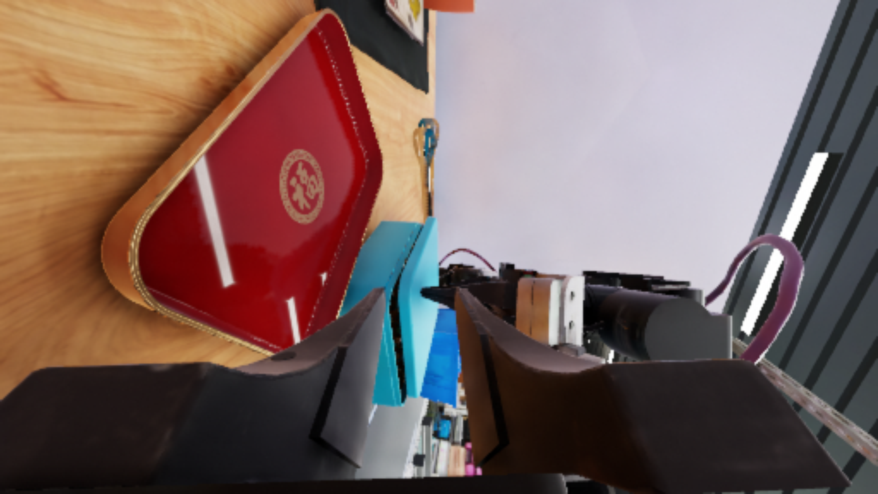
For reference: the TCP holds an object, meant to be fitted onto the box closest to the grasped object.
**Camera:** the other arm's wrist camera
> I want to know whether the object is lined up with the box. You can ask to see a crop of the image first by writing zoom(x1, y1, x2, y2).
zoom(270, 160, 590, 480)
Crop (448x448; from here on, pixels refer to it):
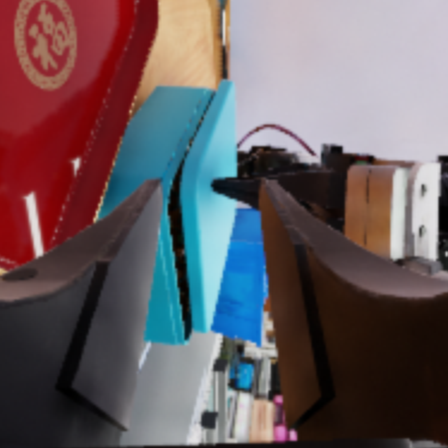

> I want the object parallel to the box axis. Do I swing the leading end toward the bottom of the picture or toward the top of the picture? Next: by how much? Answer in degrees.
0°

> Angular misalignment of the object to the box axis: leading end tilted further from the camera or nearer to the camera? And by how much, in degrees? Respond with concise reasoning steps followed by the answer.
If it were straight, the object would be seen about 79° from end-on
It's seen about 80° from end-on
Its back end leans 80 - 79 = 1° further from the camera, so its leading end points nearer to the camera
=> 1° nearer
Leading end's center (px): x=210, y=195
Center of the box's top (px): x=202, y=207
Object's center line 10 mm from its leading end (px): x=220, y=196
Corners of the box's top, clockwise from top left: x=217, y=82, x=222, y=212, x=185, y=355, x=164, y=196
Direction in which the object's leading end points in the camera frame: [-0.99, -0.06, 0.13]
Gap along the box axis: 5.1 mm
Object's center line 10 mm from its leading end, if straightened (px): x=220, y=196
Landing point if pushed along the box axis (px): x=205, y=195
